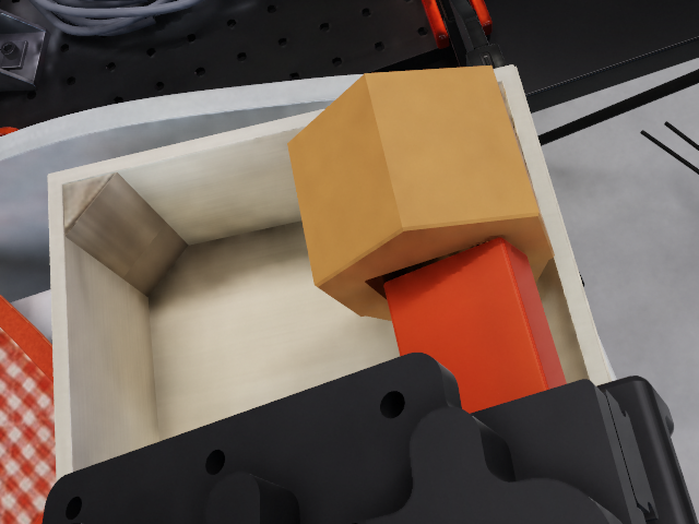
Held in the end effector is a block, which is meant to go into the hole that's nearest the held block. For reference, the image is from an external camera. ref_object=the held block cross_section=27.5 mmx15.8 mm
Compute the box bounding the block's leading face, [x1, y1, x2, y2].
[381, 234, 527, 296]
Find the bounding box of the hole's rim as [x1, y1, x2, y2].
[363, 237, 512, 301]
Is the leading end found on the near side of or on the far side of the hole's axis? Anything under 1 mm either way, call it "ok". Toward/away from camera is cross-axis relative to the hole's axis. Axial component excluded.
Near side
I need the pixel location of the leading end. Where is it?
(454, 267)
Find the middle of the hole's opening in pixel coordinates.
(439, 271)
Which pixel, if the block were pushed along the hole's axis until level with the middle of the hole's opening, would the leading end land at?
(454, 265)
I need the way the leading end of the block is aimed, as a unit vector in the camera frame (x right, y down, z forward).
[-0.20, -0.91, 0.36]
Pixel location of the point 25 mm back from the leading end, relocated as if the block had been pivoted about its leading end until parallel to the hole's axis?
(485, 381)
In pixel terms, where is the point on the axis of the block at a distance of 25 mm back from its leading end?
(485, 381)
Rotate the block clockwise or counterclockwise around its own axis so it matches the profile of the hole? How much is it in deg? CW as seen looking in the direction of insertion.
Clockwise, 11°
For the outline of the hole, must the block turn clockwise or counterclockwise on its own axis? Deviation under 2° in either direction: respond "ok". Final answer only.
Clockwise
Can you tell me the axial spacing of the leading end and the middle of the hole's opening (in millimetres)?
1 mm
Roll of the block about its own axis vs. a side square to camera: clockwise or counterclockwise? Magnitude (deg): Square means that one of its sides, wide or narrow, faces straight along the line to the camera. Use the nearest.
Counterclockwise, 19°
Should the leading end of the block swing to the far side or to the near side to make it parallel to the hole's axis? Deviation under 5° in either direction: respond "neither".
neither
